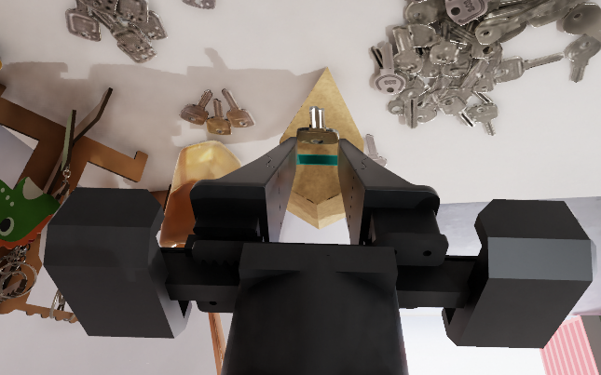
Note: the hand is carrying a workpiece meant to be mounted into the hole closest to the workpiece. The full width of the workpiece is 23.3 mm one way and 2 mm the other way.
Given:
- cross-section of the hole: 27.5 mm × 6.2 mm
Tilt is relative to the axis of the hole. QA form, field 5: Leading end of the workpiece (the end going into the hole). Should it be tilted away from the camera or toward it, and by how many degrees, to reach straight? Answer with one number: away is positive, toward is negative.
-16°
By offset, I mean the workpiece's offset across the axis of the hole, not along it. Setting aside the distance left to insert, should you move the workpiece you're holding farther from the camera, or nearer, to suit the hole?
Farther
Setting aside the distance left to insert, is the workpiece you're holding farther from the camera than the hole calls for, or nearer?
Nearer
